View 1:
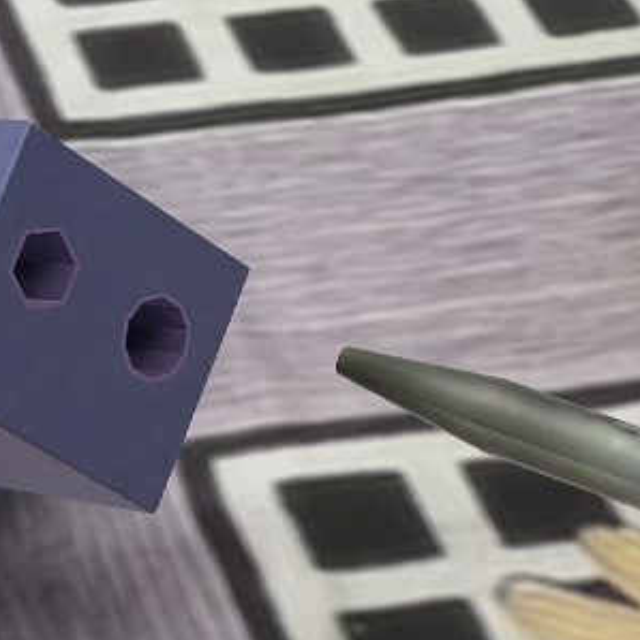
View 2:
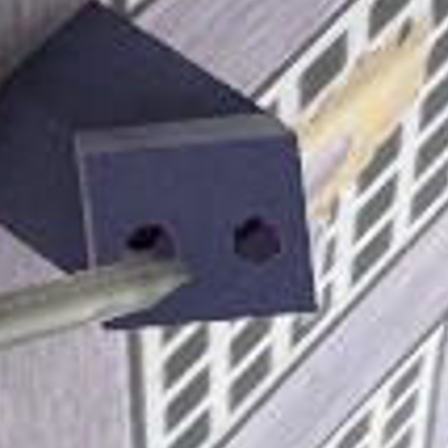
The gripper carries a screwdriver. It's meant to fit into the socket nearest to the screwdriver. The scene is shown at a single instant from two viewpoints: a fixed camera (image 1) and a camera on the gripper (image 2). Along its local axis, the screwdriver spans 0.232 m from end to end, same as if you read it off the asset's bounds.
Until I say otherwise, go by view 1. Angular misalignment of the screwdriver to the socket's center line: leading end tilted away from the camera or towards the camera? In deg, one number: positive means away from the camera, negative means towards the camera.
-21
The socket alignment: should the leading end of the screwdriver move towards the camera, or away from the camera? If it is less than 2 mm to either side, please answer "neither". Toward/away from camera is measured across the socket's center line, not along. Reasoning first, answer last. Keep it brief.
Leading end at (342, 360), socket at (156, 337)
Gap along the axis ≈ 27.1 mm
Pushed straight in, it lands at (136, 337)
Its miss has a component of 20.3 px towards the camera
Scale that way ≈ 8.21 px/mm
Offset = 20.3 / 8.21 = 2.5 mm
Answer: Away
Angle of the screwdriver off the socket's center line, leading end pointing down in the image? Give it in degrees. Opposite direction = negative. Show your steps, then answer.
Leading end at (342, 360)
10 mm back along its center line: (445, 398)
If it were straight, that would be at (426, 369)
The difference has a component of 27.3 px down in the image
At about 12.07 px/mm, that's 27.3 / 12.07 = 2.3 mm
Its rear end leans asin(2.3 / 10) = 13° that way, so its leading end points up in the image
Answer: -13
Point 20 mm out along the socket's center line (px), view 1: (305, 354)
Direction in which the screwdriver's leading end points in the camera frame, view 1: [-0.83, -0.32, 0.45]
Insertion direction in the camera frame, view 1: [-0.65, -0.08, 0.75]
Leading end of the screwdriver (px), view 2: (181, 272)
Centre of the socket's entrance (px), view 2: (150, 251)
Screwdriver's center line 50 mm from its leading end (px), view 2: (29, 309)
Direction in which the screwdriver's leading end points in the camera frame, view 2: [0.54, 0.02, 0.84]
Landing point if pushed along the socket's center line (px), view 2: (165, 243)
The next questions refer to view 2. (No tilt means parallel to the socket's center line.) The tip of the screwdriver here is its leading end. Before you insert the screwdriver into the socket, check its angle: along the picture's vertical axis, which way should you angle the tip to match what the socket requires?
Up
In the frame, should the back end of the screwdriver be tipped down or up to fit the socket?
down
